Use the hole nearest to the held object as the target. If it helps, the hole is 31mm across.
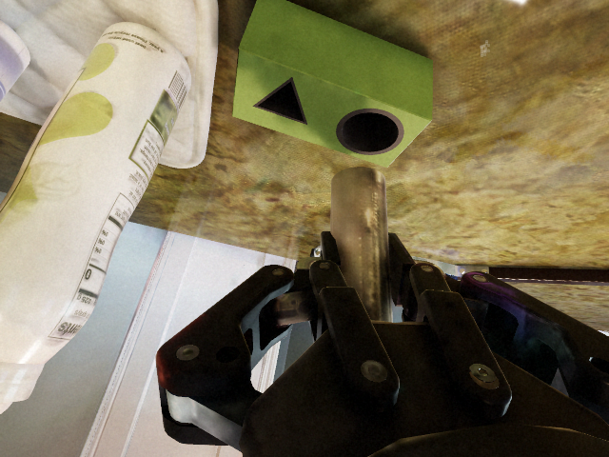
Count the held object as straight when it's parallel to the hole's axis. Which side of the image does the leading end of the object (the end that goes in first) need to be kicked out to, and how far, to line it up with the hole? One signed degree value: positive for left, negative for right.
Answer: -7.2°
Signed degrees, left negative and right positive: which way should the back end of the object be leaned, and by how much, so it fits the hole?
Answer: -7.2°
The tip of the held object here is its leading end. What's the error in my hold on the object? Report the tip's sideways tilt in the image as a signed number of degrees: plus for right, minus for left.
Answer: -7.2°
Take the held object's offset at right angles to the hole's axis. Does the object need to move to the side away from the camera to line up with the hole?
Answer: No
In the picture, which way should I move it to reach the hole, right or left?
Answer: right
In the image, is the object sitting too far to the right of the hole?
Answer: No
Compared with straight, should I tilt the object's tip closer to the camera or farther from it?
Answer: Farther from the camera.
